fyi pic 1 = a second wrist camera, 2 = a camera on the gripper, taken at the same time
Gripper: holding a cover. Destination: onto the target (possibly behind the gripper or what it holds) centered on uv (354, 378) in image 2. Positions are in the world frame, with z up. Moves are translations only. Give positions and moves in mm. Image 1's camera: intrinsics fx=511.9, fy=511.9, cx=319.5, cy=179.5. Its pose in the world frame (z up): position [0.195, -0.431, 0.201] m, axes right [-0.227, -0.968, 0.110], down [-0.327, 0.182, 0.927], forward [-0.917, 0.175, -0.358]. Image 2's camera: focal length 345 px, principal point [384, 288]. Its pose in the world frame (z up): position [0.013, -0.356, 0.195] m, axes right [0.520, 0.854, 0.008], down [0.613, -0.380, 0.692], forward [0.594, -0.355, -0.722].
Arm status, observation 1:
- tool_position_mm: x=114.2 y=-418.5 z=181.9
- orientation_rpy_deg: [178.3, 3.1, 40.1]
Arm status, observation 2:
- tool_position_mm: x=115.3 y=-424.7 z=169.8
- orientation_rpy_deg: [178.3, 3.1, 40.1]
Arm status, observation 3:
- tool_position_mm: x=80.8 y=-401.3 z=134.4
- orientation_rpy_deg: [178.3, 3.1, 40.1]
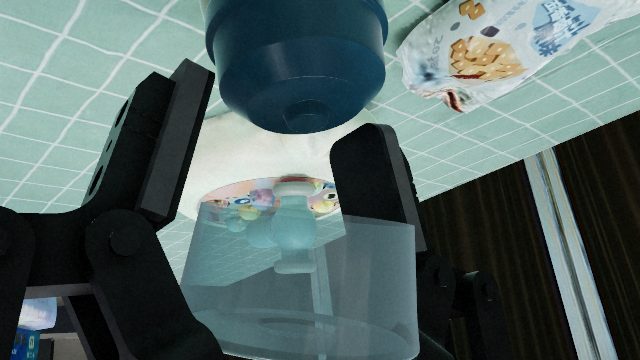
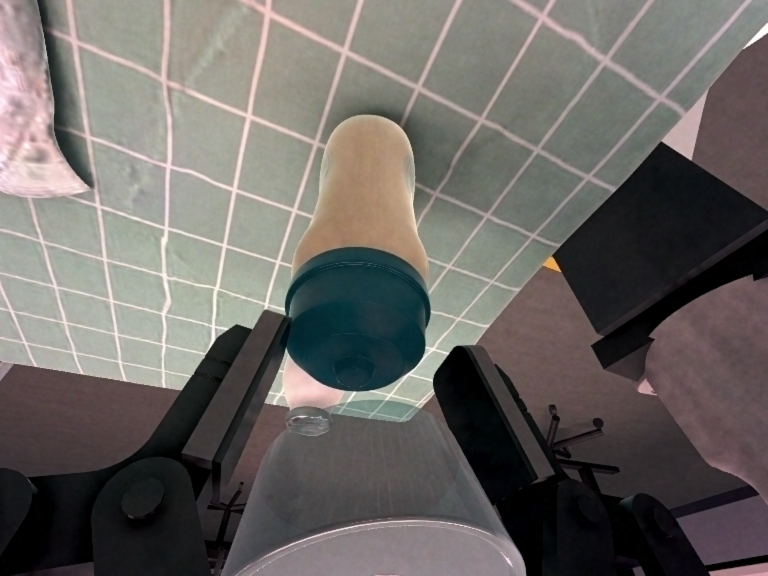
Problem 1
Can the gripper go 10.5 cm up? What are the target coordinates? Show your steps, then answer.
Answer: Now at x=80.8 y=-401.3 z=134.4
Move by x=0.0 y=0.0 z=105.0
x: 80.8 + 0.0 = 80.8
y: -401.3 + 0.0 = -401.3
z: 134.4 + 105.0 = 239.4
Final answer: x=80.8 y=-401.3 z=239.4
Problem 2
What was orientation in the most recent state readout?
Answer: [178.3, 3.1, 40.1]
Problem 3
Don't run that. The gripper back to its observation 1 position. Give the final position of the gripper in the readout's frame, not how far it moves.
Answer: x=114.2 y=-418.5 z=181.9
